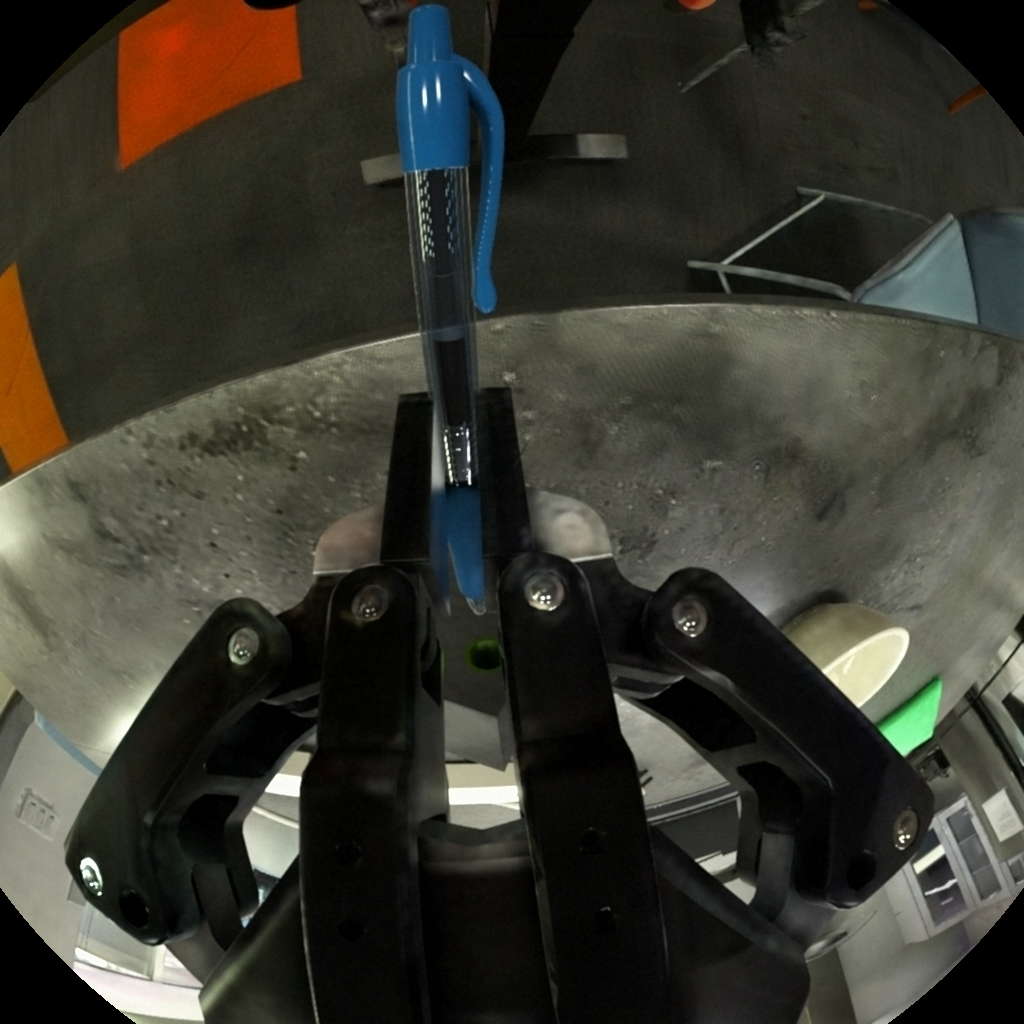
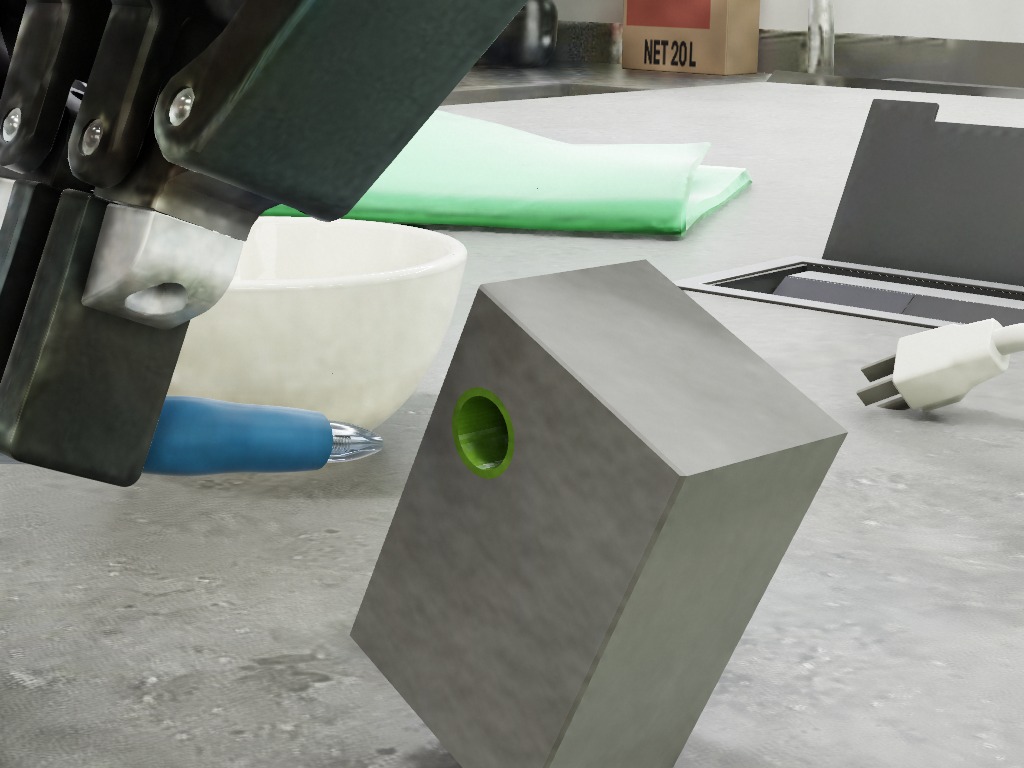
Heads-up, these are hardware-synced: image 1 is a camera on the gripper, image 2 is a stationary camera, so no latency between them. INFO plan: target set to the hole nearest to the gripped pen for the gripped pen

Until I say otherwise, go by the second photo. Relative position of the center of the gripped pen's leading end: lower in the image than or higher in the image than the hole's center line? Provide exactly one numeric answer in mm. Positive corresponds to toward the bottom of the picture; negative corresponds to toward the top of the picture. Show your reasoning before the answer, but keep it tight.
Leading end at (377, 442), hole at (482, 433)
Gap along the axis ≈ 24.1 mm
Pushed straight in, it lands at (485, 419)
Its miss has a component of 13.2 px toward the top of the picture
Scale that way ≈ 5.73 px/mm
Offset = 13.2 / 5.73 = 2.3 mm
=> -2.3

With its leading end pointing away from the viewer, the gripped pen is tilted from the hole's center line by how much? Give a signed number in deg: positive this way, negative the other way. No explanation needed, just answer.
3

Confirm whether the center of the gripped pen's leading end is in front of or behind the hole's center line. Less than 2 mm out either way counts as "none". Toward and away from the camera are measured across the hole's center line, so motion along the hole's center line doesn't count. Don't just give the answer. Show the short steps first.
The second photo: leading end at (377, 442), hole at (482, 433)
The first photo: leading end at (480, 611), hole at (487, 654)
Let g be the gap along the axis, d the offset away from the second photo's camera, and s the offset downward in the second photo
s ≈ -2.3 mm
In the second photo it looks 17.3 mm out along the axis: 0.76 g + 0.65 d = 17.3
In the first photo it looks -0.7 mm across the axis (right is positive): 0.96 d - 0.29 s = -0.7
Solving: g = 24.0 mm, d = -1.4 mm
=> none

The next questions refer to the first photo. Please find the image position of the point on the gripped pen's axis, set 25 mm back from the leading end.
(473, 558)

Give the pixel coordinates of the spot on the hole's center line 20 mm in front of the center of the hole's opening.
(482, 614)

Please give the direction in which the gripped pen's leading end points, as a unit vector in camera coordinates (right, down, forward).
[0.01, 0.72, 0.69]

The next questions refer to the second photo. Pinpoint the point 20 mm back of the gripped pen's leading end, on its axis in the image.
(280, 439)

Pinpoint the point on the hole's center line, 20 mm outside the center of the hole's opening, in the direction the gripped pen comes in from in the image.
(394, 452)

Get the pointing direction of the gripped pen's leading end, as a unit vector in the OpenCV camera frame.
[0.72, 0.05, 0.70]

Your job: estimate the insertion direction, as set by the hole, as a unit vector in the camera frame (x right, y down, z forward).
[0.73, -0.15, 0.67]

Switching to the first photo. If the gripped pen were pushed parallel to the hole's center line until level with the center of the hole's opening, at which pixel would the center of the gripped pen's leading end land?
(486, 660)
